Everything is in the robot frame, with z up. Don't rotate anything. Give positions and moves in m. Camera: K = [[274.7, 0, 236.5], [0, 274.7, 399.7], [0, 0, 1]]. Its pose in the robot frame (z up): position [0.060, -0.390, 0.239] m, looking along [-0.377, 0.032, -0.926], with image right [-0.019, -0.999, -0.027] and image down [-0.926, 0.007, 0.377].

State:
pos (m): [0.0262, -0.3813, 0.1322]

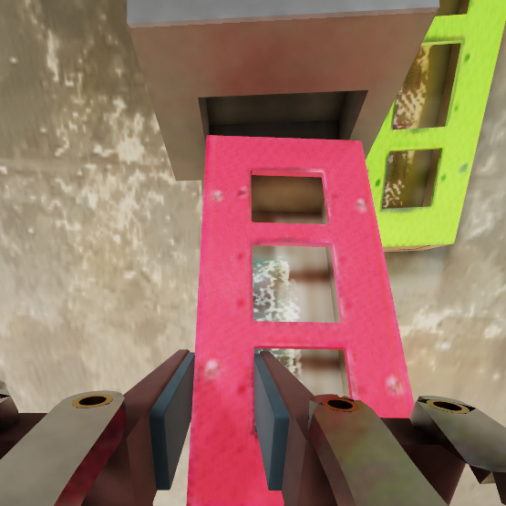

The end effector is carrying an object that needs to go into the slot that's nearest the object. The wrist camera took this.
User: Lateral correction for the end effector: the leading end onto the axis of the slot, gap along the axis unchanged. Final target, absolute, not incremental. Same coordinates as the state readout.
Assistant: [0.0295, -0.3802, 0.1397]
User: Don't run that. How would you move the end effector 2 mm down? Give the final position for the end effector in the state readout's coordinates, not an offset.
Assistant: [0.0262, -0.3813, 0.1302]
